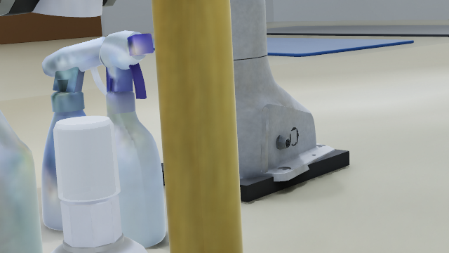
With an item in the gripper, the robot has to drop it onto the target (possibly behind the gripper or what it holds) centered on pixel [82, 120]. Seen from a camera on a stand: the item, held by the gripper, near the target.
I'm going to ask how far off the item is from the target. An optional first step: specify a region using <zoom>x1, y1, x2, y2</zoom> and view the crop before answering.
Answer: <zoom>0, 0, 200, 200</zoom>
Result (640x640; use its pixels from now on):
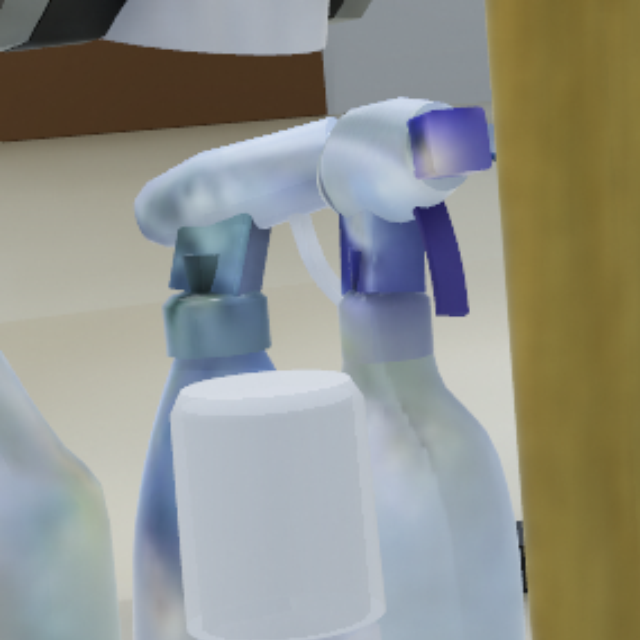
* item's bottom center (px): (195, 33)
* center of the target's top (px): (265, 384)
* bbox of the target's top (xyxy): [173, 368, 356, 400]
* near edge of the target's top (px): (267, 398)
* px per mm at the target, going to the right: 11.2
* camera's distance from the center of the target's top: 21.4 cm
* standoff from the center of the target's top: 31.8 mm
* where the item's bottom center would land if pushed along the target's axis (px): (230, 403)

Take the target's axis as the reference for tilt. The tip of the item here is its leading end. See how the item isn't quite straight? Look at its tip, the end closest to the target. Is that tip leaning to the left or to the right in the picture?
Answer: Left

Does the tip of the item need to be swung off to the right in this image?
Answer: Yes.

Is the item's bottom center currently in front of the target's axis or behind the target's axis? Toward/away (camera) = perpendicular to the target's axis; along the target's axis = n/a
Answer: in front

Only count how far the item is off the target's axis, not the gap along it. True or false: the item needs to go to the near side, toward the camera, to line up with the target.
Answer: False

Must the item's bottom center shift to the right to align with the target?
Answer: yes

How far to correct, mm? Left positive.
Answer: -3.2 mm

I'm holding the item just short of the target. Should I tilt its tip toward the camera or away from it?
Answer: Toward the camera.

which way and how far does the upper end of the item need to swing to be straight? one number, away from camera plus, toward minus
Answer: +8°
